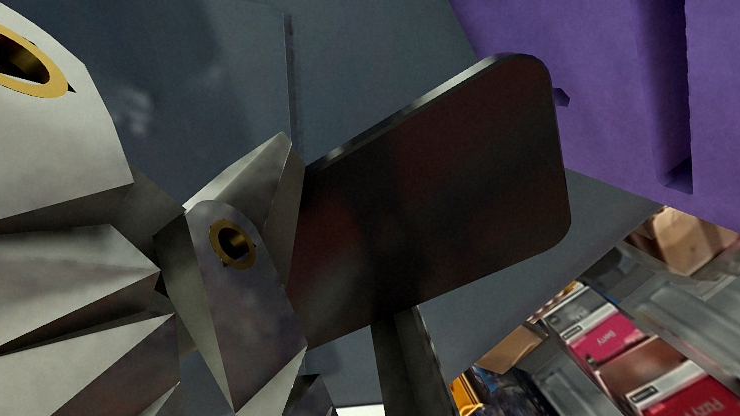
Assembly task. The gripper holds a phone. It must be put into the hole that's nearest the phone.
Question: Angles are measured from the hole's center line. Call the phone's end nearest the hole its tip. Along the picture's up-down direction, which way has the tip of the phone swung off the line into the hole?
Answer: Downward
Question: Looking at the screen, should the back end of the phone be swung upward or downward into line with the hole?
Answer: downward
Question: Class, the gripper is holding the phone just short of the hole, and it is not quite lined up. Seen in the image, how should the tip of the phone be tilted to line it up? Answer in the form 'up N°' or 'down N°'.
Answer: up 15°
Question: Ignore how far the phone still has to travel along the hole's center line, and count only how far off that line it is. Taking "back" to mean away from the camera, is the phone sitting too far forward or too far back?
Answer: too far forward
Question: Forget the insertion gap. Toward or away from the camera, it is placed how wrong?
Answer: Too much toward the camera
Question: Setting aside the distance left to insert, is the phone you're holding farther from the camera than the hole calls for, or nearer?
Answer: Nearer
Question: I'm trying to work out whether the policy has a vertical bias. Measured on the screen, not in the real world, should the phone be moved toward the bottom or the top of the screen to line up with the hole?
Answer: Bottom
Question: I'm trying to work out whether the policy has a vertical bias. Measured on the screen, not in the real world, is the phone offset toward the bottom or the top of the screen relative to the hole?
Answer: Top
